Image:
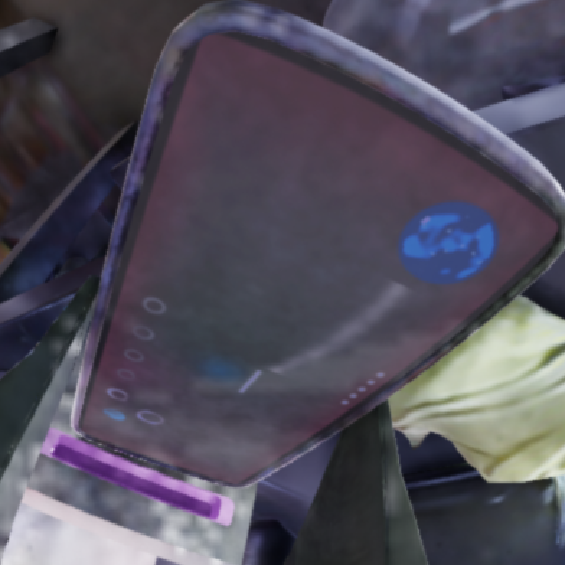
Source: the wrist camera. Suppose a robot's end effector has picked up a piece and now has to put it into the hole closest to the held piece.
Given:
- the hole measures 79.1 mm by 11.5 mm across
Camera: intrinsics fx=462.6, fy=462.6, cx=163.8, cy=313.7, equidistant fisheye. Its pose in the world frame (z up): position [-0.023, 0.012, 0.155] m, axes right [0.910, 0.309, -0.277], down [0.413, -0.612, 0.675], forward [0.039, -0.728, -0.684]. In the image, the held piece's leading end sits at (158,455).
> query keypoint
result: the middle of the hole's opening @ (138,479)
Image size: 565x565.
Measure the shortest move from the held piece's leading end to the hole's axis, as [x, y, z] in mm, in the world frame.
[-2.9, 0.0, 8.4]
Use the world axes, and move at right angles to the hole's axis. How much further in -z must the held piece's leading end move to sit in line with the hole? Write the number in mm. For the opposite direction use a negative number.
-8.4
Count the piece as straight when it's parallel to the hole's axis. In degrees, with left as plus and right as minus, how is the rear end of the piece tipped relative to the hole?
+3.3°
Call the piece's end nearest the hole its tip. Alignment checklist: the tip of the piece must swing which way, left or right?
left
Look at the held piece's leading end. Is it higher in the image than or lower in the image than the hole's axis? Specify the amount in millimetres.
7.2 mm higher
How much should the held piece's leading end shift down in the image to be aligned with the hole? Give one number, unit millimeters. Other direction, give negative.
7.2
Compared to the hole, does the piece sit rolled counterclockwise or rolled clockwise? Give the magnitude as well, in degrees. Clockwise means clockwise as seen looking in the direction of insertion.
2.2° counterclockwise
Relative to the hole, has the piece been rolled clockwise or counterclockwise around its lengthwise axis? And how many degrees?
2.2° counterclockwise
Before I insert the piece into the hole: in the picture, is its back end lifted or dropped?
Dropped
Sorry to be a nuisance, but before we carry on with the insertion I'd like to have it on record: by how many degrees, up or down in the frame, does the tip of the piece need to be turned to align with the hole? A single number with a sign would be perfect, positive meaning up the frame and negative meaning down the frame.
-5.2°
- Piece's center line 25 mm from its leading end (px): (175,436)
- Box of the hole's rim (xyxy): [49, 432, 222, 520]
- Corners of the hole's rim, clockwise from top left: (59,432), (222,497), (217,520), (49,454)
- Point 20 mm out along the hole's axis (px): (151,463)
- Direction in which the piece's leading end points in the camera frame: [-0.25, 0.55, 0.80]
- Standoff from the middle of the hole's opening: 12.8 mm
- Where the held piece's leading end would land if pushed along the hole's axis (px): (150,465)
